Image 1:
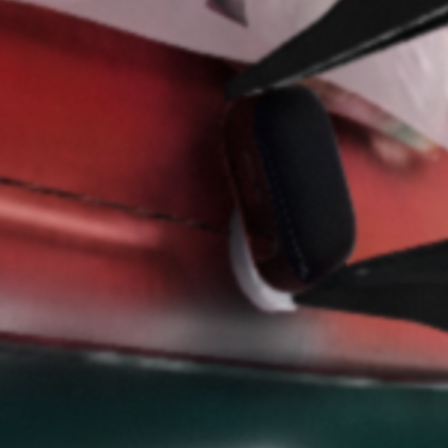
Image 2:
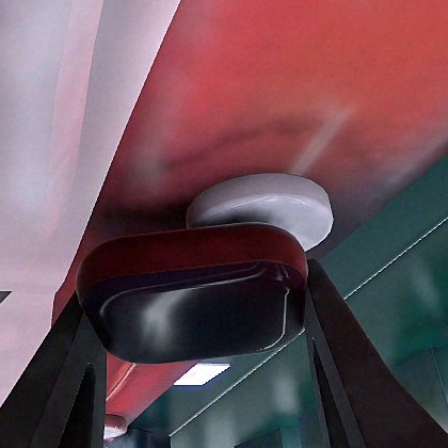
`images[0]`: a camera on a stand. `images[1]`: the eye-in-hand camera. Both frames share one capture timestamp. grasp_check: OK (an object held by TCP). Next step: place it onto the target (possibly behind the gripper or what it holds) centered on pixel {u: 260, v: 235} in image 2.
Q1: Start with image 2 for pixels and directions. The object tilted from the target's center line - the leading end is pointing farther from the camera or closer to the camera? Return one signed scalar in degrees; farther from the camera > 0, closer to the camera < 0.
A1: 7
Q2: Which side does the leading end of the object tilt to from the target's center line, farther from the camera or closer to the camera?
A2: Farther
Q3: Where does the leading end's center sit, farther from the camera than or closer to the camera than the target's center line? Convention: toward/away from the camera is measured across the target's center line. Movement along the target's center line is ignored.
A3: Farther
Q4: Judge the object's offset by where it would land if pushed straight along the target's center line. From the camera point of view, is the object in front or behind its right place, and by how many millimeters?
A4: Behind, 6.2 mm
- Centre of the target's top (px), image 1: (286, 245)
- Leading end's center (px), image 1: (270, 189)
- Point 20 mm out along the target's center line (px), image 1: (357, 233)
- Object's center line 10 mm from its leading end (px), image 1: (308, 180)
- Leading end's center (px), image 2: (195, 272)
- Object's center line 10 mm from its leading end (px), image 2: (198, 317)
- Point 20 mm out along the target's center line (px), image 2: (274, 334)
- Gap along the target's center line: 3.9 mm
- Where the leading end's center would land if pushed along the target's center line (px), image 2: (194, 254)
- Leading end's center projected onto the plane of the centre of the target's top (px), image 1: (256, 192)
